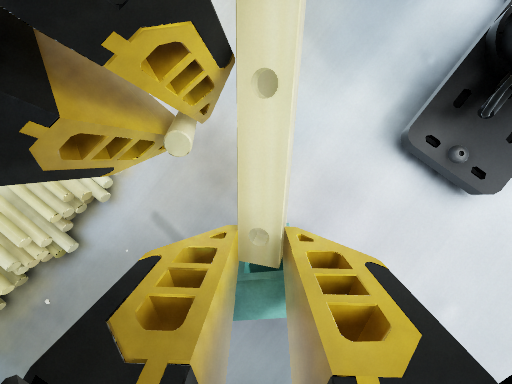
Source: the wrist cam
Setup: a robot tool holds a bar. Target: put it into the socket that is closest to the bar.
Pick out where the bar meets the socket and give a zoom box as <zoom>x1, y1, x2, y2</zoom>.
<zoom>160, 90, 430, 360</zoom>
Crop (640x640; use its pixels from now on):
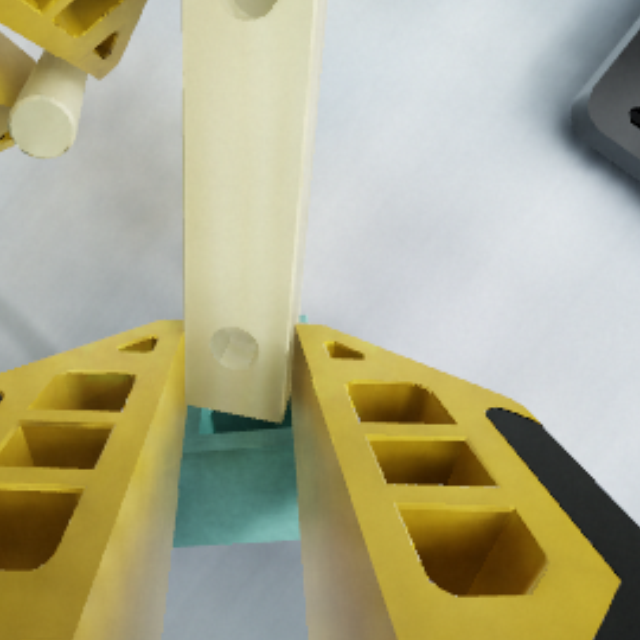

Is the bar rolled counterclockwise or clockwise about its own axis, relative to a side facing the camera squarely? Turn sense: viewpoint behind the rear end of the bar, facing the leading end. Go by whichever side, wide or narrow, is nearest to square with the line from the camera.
clockwise

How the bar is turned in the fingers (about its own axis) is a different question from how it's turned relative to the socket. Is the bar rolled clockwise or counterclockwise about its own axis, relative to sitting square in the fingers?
clockwise

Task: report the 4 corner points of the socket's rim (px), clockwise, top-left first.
[204, 381], [292, 373], [298, 427], [199, 434]

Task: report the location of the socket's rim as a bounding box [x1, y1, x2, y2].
[199, 373, 298, 434]

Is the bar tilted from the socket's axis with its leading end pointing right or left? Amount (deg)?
left, 9°

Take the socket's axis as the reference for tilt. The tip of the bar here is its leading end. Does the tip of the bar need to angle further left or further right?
Further right

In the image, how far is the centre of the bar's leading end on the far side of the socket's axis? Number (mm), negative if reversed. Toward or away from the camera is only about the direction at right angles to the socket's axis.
-8.7

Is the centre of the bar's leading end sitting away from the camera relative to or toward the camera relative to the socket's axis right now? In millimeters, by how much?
toward, 8.7 mm

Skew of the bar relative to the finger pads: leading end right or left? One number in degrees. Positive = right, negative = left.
-1

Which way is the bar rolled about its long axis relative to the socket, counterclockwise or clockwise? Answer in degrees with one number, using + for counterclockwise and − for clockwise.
-13

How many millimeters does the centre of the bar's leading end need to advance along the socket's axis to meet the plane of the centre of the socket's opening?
10.9 mm

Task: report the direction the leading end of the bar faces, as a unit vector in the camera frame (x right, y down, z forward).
[-0.02, 0.91, 0.41]

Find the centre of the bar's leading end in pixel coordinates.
[241, 390]

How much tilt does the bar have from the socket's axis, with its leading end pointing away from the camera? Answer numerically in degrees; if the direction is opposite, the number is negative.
-1

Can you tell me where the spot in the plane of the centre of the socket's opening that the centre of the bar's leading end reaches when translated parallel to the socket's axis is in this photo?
[248, 435]

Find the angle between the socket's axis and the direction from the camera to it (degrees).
48°

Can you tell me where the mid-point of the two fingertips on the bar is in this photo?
[237, 342]

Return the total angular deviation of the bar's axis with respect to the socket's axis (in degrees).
9°
